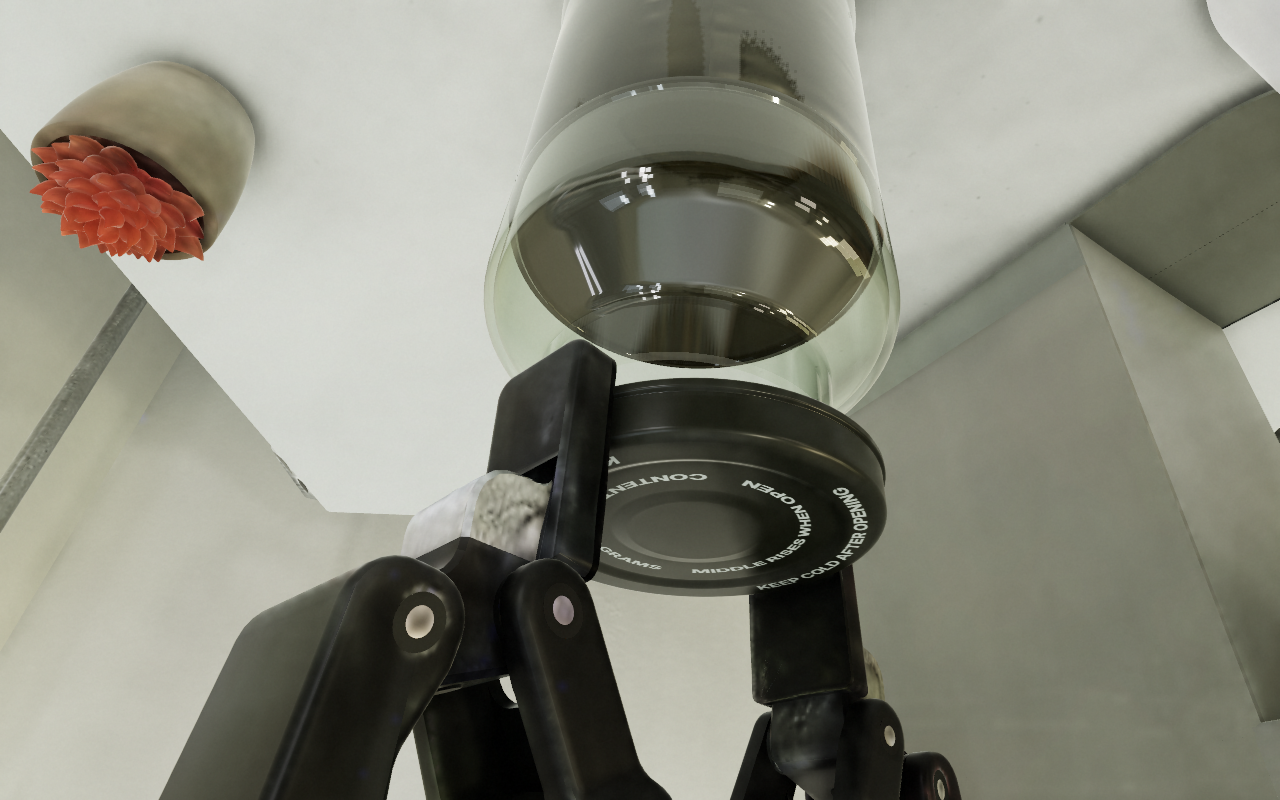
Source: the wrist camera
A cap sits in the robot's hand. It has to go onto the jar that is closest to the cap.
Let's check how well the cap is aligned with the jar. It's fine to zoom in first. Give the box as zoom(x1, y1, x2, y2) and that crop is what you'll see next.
zoom(400, 190, 990, 780)
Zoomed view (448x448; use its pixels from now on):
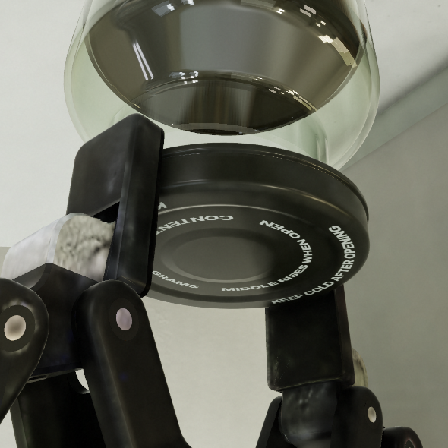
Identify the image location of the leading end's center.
[223, 223]
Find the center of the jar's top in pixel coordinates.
[211, 199]
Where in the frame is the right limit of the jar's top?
[330, 206]
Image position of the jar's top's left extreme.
[96, 192]
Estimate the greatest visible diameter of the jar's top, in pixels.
236 px
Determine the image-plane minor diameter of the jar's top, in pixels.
130 px
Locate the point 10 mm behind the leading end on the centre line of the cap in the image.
[223, 261]
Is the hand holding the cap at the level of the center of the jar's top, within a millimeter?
No
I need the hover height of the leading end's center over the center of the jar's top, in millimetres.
9.1 mm
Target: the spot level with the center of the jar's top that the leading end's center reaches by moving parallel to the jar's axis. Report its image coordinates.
[225, 192]
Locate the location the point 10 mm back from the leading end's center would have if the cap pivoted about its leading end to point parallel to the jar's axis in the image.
[221, 260]
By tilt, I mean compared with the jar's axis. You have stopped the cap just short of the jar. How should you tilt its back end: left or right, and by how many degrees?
Left, 2°
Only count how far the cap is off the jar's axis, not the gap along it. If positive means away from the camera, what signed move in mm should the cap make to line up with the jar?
+3.6 mm
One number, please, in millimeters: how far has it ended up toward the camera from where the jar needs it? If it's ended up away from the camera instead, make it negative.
+3.6 mm
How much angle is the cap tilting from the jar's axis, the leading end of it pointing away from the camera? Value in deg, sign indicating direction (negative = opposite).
-3
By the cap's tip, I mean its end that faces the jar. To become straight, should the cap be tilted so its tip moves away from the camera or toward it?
It should be tilted so its tip moves away from the camera.
